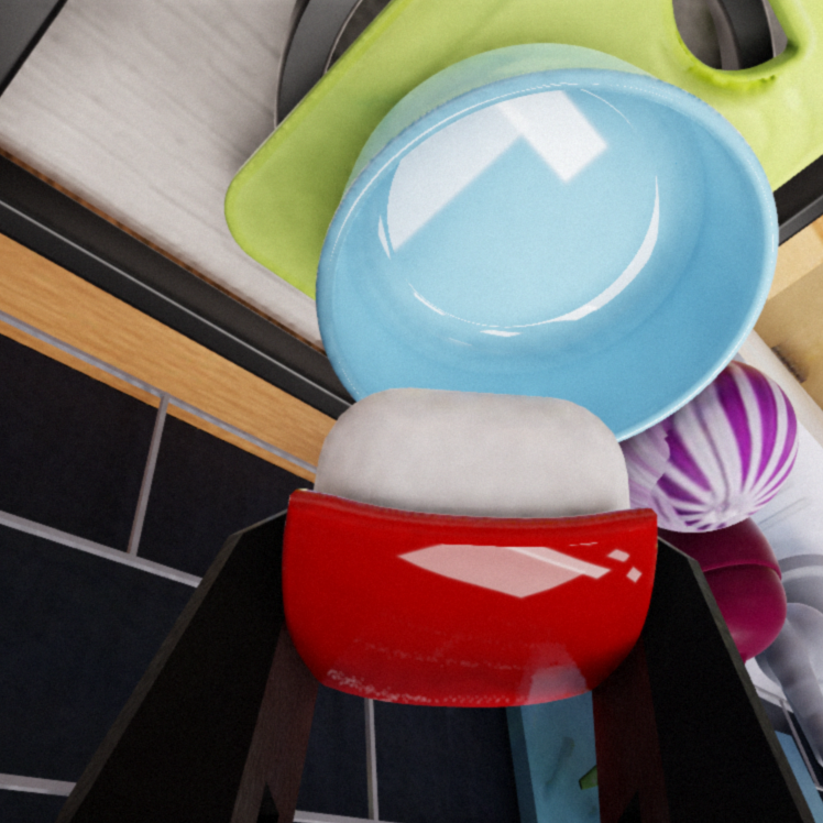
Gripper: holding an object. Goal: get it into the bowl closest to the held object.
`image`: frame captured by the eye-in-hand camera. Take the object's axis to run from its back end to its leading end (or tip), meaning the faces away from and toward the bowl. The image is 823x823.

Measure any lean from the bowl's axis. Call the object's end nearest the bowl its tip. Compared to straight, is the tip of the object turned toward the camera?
Yes
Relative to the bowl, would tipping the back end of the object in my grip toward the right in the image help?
Yes
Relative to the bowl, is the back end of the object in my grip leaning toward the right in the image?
No
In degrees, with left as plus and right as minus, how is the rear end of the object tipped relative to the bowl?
+13°
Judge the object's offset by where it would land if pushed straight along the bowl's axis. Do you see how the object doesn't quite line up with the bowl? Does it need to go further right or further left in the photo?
It needs to go further right.
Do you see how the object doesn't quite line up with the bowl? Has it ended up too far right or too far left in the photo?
It's ended up too far left.
